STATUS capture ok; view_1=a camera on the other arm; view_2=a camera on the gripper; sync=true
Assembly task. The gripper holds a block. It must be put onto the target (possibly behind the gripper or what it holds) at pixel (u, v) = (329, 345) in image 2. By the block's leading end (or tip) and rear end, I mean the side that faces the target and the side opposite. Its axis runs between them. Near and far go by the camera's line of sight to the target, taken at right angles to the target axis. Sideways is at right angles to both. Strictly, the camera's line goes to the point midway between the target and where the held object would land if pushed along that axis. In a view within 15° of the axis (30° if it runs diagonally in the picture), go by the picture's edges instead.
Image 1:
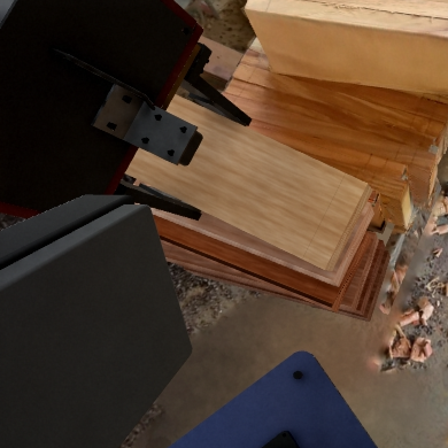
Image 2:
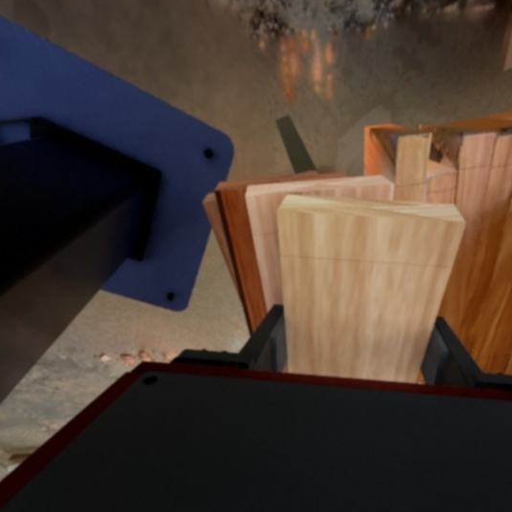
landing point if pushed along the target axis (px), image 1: [254, 188]
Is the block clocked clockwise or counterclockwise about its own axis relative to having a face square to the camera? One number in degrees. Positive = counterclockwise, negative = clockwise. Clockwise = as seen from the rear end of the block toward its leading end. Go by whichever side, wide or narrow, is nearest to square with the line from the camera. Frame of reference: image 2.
-3
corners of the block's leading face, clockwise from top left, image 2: [287, 194], [453, 204], [386, 444], [299, 436]
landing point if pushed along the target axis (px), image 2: [347, 343]
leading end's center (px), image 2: [351, 357]
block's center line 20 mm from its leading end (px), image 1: [235, 173]
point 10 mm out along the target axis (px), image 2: [331, 354]
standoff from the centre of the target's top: 15 mm
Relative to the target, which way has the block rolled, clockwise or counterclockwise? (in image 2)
clockwise
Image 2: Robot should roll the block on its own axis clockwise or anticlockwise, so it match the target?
anticlockwise
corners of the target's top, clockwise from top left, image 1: [171, 129], [371, 202], [333, 280], [122, 198]
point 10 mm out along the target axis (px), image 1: [242, 195]
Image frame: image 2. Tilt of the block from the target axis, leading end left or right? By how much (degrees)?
right, 14 degrees
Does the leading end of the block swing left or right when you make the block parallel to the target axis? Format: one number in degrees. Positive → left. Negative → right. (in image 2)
14
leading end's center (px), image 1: [247, 180]
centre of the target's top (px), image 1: [247, 200]
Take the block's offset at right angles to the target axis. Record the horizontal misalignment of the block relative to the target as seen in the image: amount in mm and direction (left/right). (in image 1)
11 mm right
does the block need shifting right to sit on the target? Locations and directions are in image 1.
no
